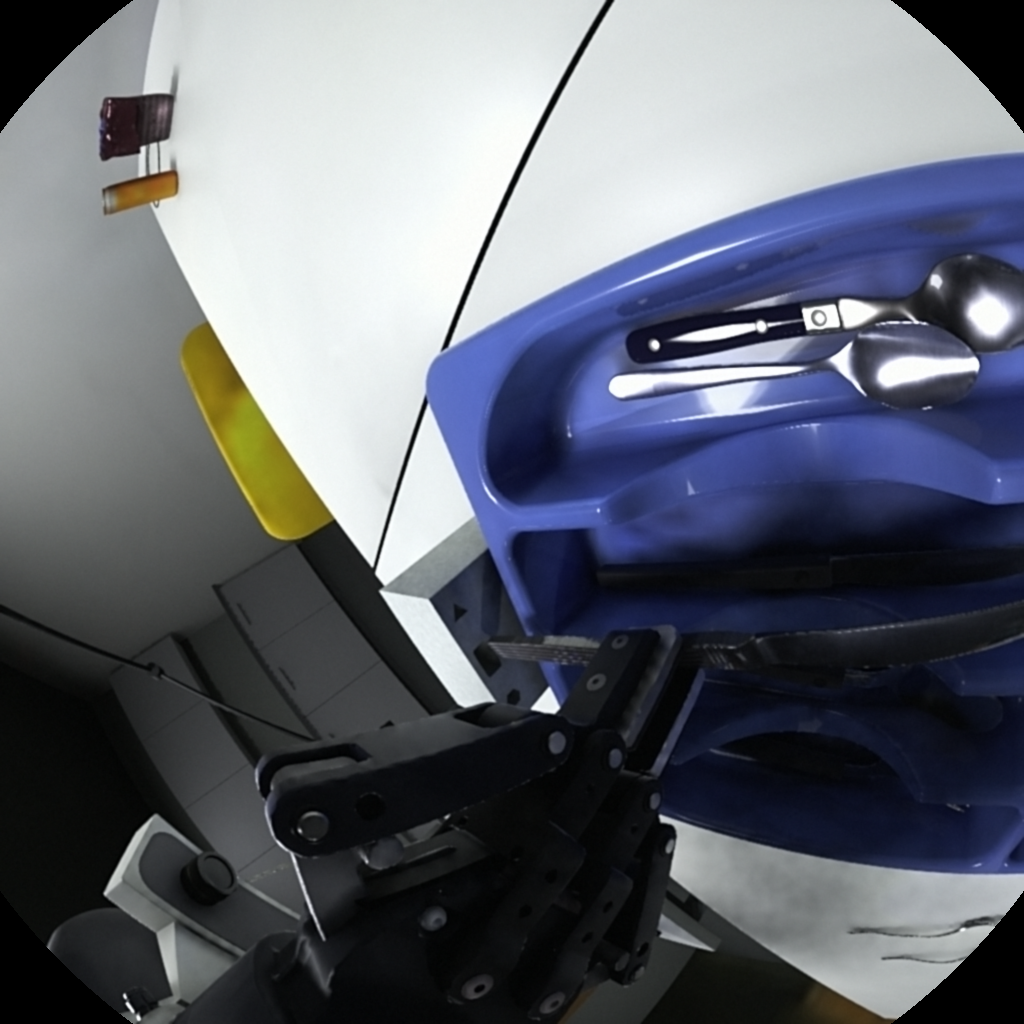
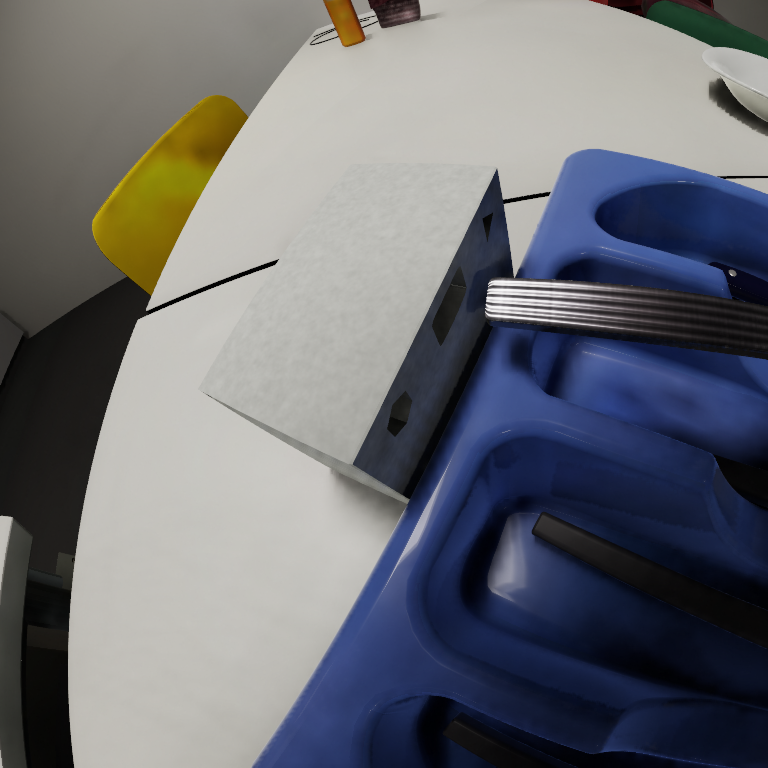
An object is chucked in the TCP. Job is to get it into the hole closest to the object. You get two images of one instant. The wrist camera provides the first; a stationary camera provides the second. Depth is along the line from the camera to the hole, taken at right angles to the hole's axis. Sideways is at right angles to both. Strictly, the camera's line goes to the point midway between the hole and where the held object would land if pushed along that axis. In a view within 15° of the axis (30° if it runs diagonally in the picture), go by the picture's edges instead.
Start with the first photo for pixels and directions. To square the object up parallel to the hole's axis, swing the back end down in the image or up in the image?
Down
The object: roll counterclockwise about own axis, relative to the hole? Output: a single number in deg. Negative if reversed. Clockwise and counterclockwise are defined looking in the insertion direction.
10
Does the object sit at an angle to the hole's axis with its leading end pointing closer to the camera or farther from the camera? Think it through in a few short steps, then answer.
Leading end at (496, 646)
50 mm back along its center line: (569, 651)
If it were straight, that would be at (580, 665)
The difference has a component of 12.1 px closer to the camera
At about 1.66 px/mm, that's 12.1 / 1.66 = 7.3 mm
Its back end leans asin(7.3 / 50) = 8° that way, so its leading end points farther from the camera
So: Farther
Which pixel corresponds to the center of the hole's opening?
(487, 658)
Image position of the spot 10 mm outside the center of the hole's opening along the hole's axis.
(501, 662)
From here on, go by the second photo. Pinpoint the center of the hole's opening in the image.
(450, 306)
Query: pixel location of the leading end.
(488, 301)
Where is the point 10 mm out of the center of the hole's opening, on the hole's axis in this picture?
(490, 314)
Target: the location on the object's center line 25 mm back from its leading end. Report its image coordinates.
(590, 309)
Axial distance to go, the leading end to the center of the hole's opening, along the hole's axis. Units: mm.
6.9 mm
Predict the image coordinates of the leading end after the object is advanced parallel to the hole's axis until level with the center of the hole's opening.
(462, 295)
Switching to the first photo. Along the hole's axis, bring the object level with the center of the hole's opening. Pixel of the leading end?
(487, 644)
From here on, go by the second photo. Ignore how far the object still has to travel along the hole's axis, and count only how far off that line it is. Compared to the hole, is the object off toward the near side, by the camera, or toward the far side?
Toward the far side, 6.4 mm.
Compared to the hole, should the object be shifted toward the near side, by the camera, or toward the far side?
Toward the near side, 6.4 mm.
